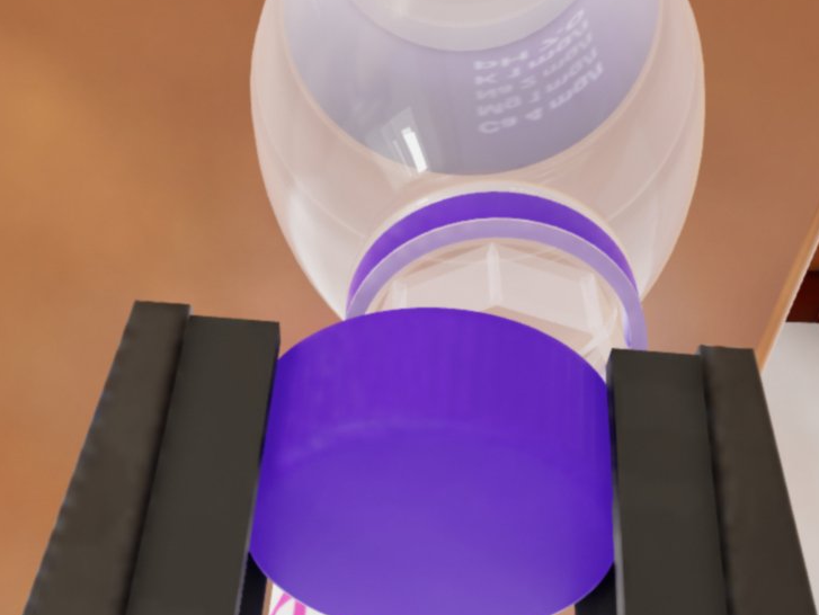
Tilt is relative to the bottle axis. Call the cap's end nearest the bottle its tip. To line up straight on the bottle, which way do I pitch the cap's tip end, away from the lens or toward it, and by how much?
Away from the lens, 10°
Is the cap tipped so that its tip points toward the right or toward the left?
Its tip points toward the right.
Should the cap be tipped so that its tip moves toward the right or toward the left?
Its tip should move toward the left.
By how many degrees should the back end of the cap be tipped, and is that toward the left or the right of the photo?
3°, toward the right.
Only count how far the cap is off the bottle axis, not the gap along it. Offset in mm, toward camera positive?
3.6 mm
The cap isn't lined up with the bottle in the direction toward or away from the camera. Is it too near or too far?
Too near
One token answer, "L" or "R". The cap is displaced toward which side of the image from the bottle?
L
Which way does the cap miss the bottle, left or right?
left
